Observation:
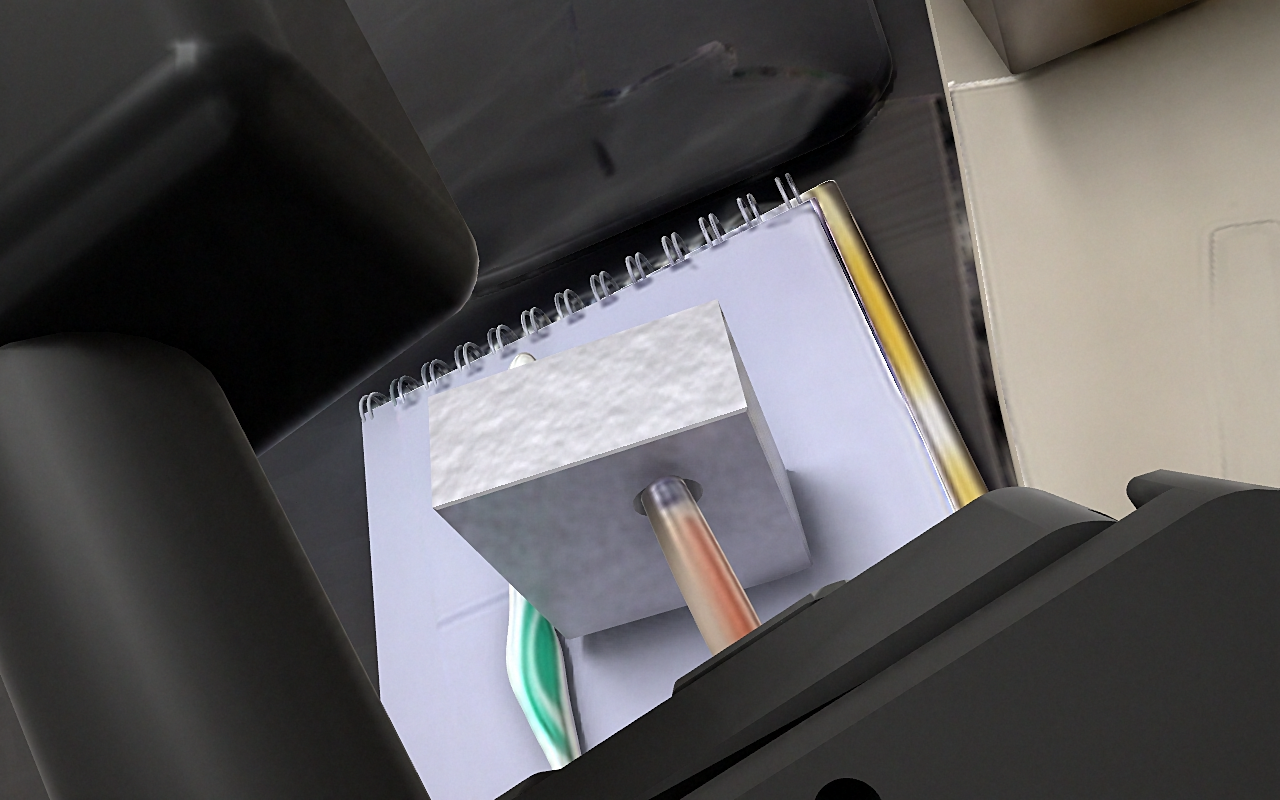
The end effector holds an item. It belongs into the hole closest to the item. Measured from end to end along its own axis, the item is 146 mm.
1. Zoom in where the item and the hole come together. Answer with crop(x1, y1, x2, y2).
crop(520, 360, 800, 640)
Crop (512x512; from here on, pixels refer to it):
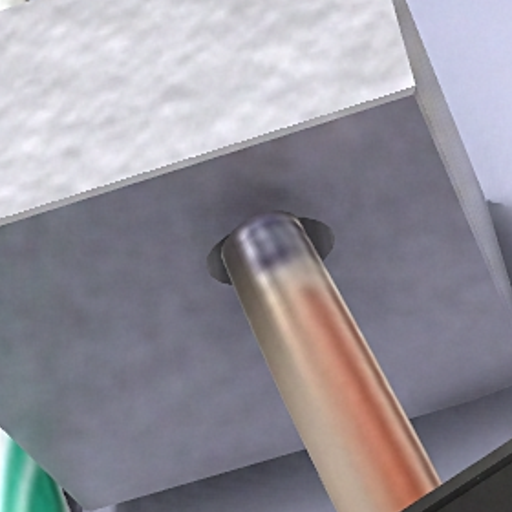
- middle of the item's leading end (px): x=260, y=239
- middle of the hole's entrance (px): x=270, y=252
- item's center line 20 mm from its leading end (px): x=332, y=380
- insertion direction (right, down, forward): [-0.15, -0.78, 0.60]
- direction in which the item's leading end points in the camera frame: [-0.34, -0.64, 0.69]
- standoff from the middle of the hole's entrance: 3 mm
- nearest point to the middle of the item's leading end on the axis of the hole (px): x=275, y=276
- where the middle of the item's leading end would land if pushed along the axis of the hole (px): x=255, y=215
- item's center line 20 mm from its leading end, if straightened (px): x=293, y=405

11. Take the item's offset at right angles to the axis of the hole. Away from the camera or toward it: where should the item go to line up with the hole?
Away from it

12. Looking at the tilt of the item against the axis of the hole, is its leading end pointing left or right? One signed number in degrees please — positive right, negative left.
-12

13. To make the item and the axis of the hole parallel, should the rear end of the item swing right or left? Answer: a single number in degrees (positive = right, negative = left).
-12

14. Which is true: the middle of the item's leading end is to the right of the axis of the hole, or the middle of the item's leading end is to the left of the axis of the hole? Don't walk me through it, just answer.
left

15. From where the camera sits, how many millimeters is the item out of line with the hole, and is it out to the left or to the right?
1 mm, to the left

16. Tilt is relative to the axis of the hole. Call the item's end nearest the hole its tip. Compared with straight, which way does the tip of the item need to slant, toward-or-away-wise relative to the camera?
Toward the camera

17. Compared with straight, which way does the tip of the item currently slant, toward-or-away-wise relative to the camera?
Away from the camera
